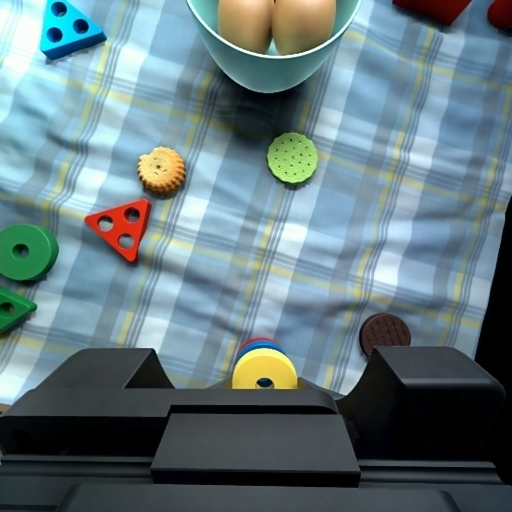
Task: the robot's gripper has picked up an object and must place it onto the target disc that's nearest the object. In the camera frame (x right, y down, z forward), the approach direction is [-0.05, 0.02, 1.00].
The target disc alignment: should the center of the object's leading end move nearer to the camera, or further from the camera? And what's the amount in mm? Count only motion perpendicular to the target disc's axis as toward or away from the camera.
4.4 mm further
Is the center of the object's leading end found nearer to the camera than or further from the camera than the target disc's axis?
nearer
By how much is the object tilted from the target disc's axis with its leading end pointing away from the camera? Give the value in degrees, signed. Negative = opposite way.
-5.0
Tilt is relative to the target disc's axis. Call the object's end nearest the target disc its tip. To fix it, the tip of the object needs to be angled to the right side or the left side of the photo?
It needs to be angled to the left side.
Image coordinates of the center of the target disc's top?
(262, 373)
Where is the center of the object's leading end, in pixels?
(264, 378)
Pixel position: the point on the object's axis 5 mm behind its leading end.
(264, 383)
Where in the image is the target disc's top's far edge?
(267, 402)
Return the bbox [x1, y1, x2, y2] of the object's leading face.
[233, 348, 296, 408]
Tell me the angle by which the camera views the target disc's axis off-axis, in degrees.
27.8
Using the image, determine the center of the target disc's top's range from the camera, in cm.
19.0 cm
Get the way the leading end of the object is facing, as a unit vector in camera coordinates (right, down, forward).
[0.03, -0.08, 1.00]
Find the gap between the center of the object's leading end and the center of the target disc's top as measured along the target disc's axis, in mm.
16.2
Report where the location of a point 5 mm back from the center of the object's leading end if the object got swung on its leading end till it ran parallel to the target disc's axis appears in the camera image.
(265, 382)
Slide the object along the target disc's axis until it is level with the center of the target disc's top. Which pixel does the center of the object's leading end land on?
(262, 367)
